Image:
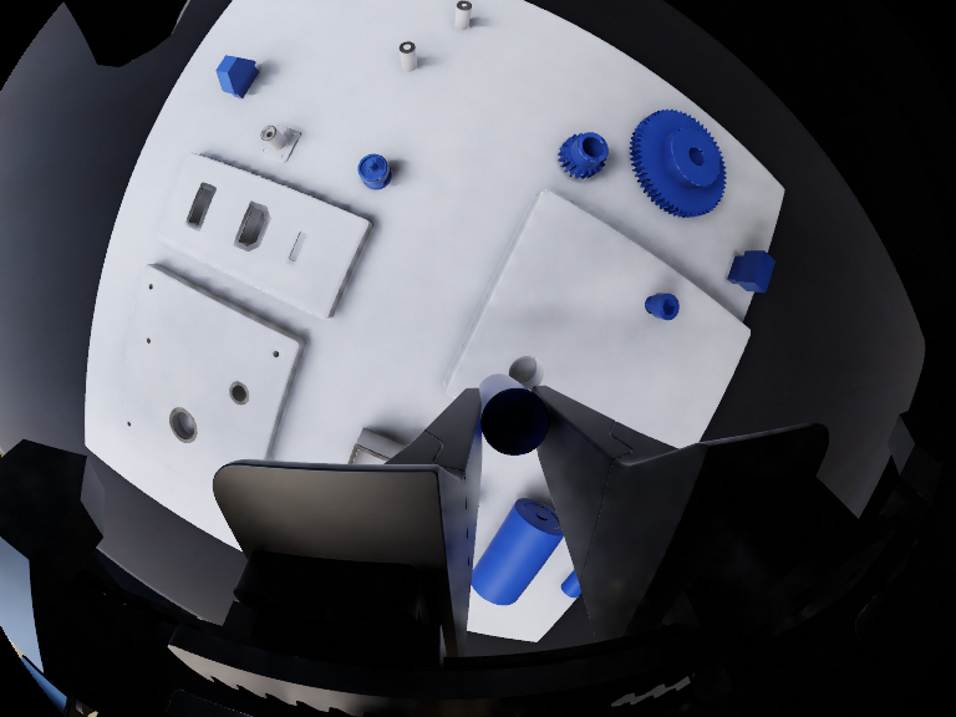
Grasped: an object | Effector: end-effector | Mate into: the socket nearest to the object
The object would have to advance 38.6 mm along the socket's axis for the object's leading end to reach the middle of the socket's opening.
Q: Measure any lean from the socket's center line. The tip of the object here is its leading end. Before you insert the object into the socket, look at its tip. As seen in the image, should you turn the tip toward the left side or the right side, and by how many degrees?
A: The left side, 4 degrees
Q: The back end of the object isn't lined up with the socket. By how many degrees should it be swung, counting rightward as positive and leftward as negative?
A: +4°
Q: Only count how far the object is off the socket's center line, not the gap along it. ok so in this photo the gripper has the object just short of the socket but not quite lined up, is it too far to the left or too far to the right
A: too far to the left
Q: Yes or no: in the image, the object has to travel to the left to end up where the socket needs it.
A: No
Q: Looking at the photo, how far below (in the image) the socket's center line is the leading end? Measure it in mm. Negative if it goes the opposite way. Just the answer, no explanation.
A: -2.0
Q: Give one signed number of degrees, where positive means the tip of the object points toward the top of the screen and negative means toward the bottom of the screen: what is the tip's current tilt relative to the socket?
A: -10
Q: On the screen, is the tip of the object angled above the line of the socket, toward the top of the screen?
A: No
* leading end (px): [498, 396]
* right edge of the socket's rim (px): [544, 373]
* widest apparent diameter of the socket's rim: 36 px
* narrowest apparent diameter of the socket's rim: 34 px
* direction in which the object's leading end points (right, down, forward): [-0.02, -0.03, 1.00]
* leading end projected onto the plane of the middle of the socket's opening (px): [485, 370]
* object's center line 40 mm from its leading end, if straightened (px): [522, 441]
